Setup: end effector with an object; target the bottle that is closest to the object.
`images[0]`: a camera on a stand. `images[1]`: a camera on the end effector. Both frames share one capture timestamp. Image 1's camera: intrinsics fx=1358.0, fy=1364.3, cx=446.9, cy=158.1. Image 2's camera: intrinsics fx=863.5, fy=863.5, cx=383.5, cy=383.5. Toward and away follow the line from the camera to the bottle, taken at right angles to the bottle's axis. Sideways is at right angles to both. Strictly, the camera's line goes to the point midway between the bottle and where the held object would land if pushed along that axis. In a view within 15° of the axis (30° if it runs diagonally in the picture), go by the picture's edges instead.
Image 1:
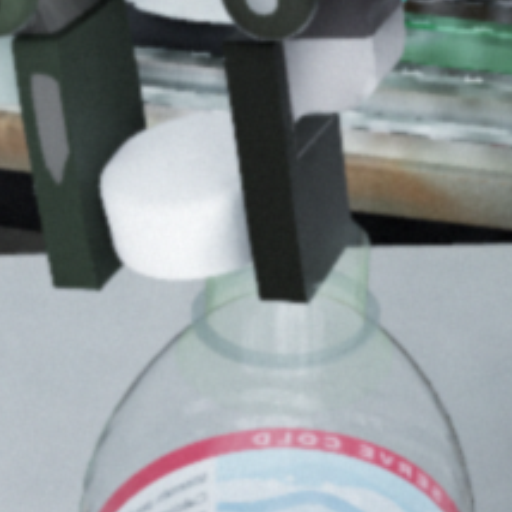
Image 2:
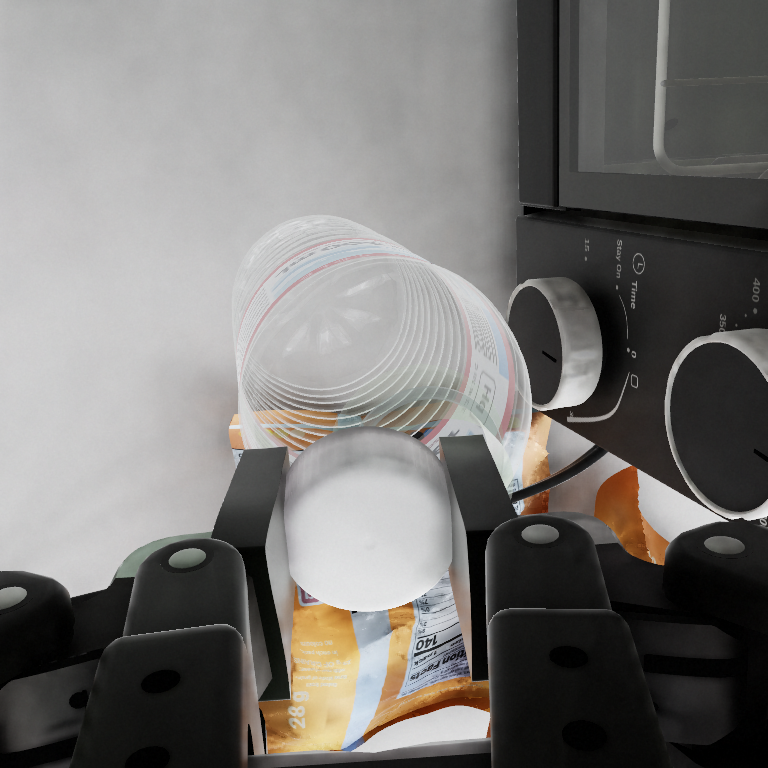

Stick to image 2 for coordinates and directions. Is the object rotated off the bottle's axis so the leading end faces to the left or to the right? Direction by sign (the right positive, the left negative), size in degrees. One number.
11
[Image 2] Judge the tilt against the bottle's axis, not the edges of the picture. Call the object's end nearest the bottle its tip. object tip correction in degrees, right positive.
-11
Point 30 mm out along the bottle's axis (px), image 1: (290, 123)
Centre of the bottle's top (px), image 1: (286, 308)
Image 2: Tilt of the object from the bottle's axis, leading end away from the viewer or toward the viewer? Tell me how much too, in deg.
Toward, 5 degrees
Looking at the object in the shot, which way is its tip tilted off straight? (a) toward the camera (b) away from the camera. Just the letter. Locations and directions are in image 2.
a
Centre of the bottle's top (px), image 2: (427, 465)
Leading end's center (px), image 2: (366, 502)
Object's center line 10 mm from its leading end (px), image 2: (369, 539)
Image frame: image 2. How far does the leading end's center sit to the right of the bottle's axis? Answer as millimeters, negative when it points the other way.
-11.7
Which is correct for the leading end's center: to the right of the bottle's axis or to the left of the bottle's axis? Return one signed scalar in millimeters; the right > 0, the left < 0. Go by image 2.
-11.7
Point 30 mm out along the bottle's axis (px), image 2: (476, 541)
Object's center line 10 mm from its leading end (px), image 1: (192, 165)
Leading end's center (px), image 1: (206, 222)
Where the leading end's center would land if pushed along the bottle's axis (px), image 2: (355, 474)
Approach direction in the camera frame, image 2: [-0.18, -0.26, 0.95]
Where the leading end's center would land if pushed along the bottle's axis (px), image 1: (207, 291)
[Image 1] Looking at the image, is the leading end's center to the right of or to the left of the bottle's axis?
Left
